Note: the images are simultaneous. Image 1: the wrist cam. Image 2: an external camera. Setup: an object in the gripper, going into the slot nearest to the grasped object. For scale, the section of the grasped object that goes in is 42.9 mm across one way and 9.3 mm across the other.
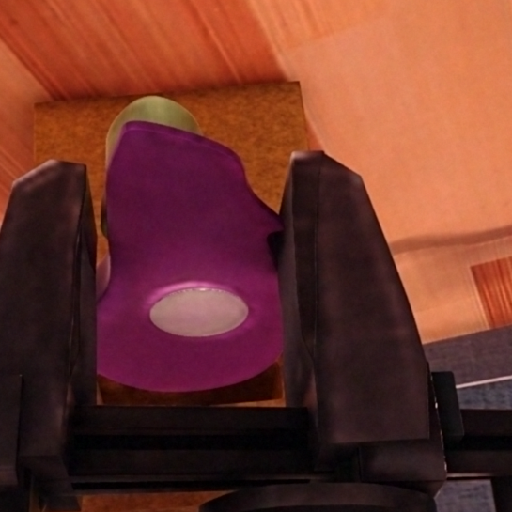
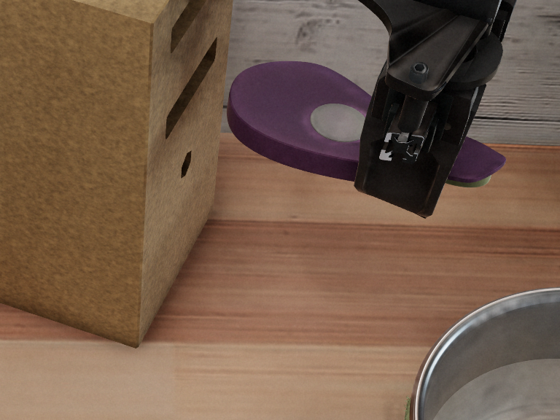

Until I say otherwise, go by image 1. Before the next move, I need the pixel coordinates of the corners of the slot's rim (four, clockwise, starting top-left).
(94, 373), (278, 359), (283, 400), (95, 413)

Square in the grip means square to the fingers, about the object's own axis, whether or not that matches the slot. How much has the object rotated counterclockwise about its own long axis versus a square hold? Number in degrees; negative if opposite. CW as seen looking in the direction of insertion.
0

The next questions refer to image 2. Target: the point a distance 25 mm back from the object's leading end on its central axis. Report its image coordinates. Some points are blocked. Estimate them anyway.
(306, 114)

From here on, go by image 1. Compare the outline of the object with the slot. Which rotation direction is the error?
Clockwise

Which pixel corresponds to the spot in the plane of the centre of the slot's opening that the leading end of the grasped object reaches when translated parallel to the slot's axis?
(184, 395)

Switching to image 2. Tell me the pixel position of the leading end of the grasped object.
(231, 91)

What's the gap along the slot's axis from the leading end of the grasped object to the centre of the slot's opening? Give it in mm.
13 mm

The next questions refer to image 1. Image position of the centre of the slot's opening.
(187, 386)

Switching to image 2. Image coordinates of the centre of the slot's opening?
(191, 86)

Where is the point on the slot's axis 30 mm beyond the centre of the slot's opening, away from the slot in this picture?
(281, 113)

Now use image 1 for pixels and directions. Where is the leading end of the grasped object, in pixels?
(183, 374)

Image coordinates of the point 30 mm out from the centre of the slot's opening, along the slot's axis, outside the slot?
(184, 331)

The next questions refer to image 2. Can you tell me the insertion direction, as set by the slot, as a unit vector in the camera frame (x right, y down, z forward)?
[-0.94, -0.29, 0.16]

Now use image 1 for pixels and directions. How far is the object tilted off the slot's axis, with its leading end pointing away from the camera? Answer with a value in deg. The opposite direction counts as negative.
-1

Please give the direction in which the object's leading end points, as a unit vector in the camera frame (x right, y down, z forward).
[0.08, 0.44, 0.89]

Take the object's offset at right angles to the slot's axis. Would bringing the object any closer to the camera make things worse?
Yes

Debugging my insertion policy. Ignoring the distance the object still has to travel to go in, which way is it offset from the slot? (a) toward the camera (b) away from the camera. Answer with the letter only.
a

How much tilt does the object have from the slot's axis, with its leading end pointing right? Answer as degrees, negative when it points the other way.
1

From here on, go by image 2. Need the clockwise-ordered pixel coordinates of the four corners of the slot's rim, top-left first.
(217, 34), (215, 59), (165, 141), (166, 116)

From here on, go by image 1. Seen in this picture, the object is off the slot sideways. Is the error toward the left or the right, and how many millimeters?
Toward the left, 1 mm

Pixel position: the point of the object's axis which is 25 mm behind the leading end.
(178, 323)

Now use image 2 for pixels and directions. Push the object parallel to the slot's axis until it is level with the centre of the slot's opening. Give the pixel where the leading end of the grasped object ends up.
(193, 79)

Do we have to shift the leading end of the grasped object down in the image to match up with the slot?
yes
